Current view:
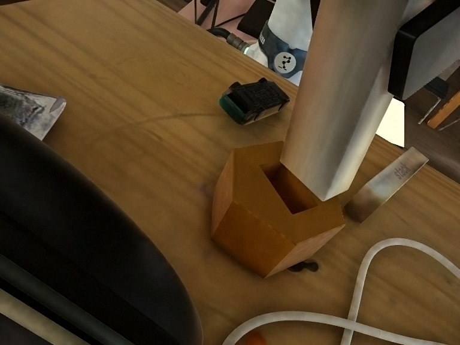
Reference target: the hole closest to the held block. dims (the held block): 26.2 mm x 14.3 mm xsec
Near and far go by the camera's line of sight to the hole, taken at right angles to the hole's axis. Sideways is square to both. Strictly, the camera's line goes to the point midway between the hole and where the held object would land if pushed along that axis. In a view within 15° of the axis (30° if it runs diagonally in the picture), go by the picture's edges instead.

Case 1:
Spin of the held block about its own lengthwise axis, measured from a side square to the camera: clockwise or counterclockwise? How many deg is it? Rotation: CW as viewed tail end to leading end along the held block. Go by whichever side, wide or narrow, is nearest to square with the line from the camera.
clockwise, 34°
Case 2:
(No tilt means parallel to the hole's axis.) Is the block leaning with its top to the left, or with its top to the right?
Top to the left
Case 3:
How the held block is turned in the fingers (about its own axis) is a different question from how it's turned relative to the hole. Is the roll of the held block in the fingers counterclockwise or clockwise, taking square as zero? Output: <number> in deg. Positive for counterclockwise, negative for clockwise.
1
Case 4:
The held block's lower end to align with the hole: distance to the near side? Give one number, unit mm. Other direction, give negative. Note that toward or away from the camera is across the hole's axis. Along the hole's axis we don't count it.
-4.8
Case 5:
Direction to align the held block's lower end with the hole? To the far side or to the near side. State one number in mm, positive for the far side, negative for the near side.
4.8
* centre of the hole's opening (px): [288, 185]
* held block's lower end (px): [312, 175]
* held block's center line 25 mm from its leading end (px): [331, 123]
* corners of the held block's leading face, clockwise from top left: [278, 161], [304, 151], [348, 190], [322, 202]
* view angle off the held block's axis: 50°
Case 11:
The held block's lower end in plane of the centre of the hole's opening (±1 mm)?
no
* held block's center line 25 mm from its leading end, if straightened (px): [348, 130]
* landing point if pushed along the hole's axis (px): [294, 198]
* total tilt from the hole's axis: 14°
